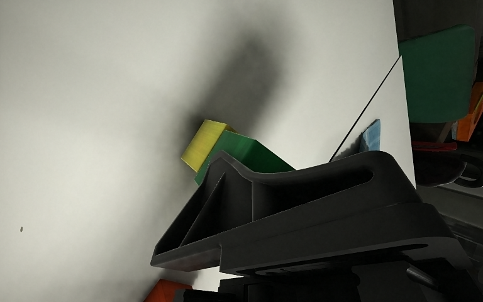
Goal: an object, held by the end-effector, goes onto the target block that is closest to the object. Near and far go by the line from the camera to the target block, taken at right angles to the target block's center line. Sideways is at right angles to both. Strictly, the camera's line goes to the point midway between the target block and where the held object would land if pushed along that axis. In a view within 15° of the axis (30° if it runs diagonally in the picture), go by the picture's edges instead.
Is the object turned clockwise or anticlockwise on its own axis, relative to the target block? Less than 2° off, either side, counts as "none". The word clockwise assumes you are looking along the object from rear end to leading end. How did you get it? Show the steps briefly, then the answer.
Across its leading end, its midline runs from [216, 190] to [244, 143]
Matched to the target block, that would run from [216, 190] to [245, 144]
So it's rolled about 1° anticlockwise
=> none

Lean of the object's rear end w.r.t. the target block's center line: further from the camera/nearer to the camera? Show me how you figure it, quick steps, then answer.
Leading end at [230, 166]
10 mm back along its center line: [235, 170]
If it were straight, that would be at [236, 170]
The difference has a component of 0.7 px nearer to the camera
At about 0.91 px/mm, that's 0.7 / 0.91 = 0.8 mm
Its rear end leans asin(0.8 / 10) = 5° that way, so its leading end points further from the camera
=> Nearer

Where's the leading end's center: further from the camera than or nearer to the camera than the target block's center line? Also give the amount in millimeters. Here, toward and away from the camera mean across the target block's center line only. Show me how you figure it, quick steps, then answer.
Leading end at [230, 166], target block at [232, 160]
Gap along the axis ≈ 5.2 mm
Pushed straight on, it lands at [228, 165]
Its miss has a component of 1.2 px nearer to the camera
Scale that way ≈ 0.87 px/mm
Offset = 1.2 / 0.87 = 1.4 mm
=> 1.4 mm nearer

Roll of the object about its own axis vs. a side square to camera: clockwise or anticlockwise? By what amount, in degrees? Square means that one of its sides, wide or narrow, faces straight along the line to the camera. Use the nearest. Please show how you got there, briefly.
Across its leading end, its midline runs from [216, 190] to [244, 143]
Square to the camera, that would run from [214, 189] to [246, 144]
So it's rolled about 4° anticlockwise
=> 4° anticlockwise

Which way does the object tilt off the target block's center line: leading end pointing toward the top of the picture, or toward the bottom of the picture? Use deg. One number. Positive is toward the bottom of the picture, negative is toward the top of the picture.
-2

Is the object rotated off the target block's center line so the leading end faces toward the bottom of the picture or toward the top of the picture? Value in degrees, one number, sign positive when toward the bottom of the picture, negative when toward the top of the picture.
-2
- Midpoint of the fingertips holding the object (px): [241, 166]
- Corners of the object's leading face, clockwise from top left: [224, 129], [262, 156], [236, 199], [193, 179]
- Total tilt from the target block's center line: 5°
